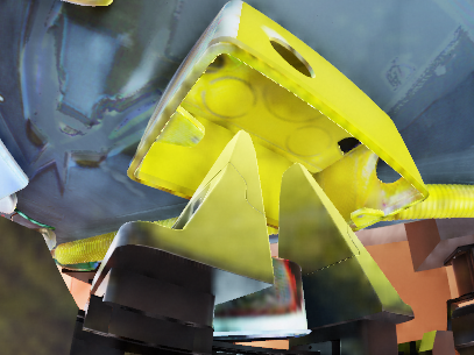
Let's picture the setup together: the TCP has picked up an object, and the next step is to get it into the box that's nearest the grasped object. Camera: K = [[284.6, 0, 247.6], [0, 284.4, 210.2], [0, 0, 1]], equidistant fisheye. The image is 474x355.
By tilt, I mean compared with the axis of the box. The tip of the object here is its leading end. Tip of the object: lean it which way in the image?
Right
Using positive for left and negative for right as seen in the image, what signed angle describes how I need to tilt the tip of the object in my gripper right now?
-3.3°
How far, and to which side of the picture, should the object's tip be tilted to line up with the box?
3.3° to the right
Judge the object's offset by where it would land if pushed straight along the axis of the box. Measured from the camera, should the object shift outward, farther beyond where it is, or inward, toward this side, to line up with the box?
Inward
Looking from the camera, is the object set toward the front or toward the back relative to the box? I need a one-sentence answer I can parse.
It is set toward the back.
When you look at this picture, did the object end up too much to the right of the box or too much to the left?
left
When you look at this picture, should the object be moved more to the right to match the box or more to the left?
right
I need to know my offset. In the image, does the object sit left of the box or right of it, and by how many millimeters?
Left of it, 18.6 mm
